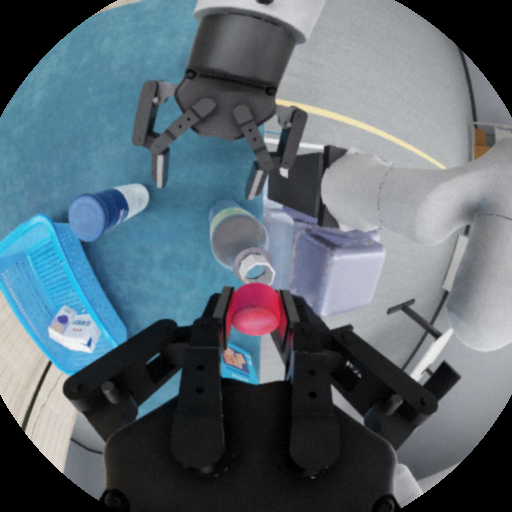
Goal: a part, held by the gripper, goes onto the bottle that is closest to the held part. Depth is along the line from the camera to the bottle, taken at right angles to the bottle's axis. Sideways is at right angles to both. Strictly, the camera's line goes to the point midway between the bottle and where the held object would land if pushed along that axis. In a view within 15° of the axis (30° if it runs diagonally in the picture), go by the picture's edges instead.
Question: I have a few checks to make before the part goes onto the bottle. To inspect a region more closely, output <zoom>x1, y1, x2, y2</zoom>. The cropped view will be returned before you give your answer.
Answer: <zoom>200, 240, 300, 340</zoom>
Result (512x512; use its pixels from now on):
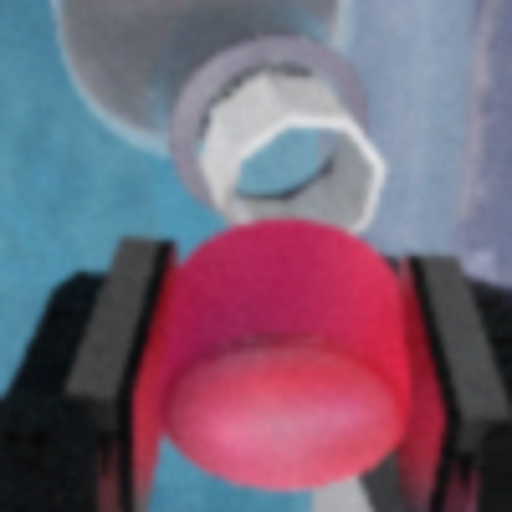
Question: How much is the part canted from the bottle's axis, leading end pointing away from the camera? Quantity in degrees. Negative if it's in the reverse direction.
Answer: -3
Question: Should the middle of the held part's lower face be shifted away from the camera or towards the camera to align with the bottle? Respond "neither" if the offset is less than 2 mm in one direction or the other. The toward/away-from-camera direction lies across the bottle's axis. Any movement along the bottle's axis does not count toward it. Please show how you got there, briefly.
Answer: Leading end at [285, 308], bottle at [304, 191]
Gap along the axis ≈ 17.7 mm
Pushed straight on, it lands at [254, 238]
Its miss has a component of 20.3 px away from the camera
Scale that way ≈ 5.87 px/mm
Offset = 20.3 / 5.87 = 3.5 mm
Final answer: towards
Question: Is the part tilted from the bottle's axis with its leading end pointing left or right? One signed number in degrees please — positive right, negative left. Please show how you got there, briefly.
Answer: Leading end at [285, 308]
10 mm back along its center line: [284, 364]
If it were straight, that would be at [305, 354]
The difference has a component of 24.2 px left
At about 8.23 px/mm, that's 24.2 / 8.23 = 2.9 mm
Its back end leans asin(2.9 / 10) = 17° that way, so its leading end points right
Final answer: 17
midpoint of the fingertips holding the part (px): [285, 337]
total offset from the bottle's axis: 10.0 mm
